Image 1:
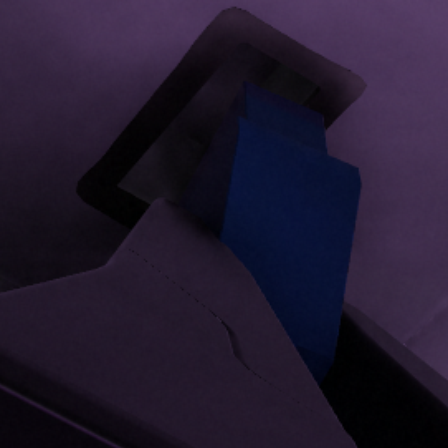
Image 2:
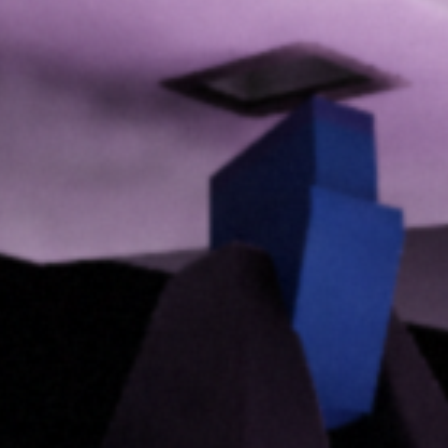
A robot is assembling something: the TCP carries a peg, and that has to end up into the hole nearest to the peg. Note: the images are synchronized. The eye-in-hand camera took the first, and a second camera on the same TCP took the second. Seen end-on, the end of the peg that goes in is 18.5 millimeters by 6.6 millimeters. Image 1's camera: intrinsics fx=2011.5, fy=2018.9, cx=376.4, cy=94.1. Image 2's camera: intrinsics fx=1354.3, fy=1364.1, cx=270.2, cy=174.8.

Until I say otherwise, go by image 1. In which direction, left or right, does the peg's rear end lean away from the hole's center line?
right
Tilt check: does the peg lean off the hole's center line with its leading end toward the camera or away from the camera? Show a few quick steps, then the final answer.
If it were straight, the peg would be seen about 42° from end-on
It's seen about 29° from end-on
Its rear end leans 42 - 29 = 13° toward the camera, so its leading end points away from the camera
Answer: away
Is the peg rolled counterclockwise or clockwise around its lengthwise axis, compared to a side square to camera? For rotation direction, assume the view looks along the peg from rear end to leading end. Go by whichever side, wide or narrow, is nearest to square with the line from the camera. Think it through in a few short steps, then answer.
Across its leading end, its midline runs from [190, 180] to [268, 212]
Square to the camera, that would run from [186, 198] to [273, 194]
So it's rolled about 28° clockwise
Answer: clockwise
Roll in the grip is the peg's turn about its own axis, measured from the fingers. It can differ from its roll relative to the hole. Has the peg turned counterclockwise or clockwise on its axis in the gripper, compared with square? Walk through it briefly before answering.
Across its leading end, its midline runs from [190, 180] to [268, 212]
Square in the fingers, that would run from [193, 175] to [265, 217]
So it's rolled about 8° counterclockwise
Answer: counterclockwise
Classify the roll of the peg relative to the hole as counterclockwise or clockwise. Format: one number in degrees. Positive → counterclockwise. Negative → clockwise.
+8
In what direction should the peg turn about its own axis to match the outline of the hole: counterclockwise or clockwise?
clockwise
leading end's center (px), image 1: [229, 196]
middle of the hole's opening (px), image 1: [214, 141]
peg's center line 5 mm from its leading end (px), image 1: [231, 229]
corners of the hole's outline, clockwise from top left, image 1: [242, 38], [324, 88], [188, 235], [109, 191]
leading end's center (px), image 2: [288, 146]
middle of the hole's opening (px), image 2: [277, 84]
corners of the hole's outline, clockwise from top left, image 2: [185, 87], [314, 54], [377, 80], [246, 109]
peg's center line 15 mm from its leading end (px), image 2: [292, 298]
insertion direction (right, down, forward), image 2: [0.15, -0.96, 0.24]
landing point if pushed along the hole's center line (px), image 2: [296, 89]
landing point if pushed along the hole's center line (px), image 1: [238, 149]
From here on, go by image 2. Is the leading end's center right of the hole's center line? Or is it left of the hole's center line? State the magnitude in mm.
right, 1.8 mm
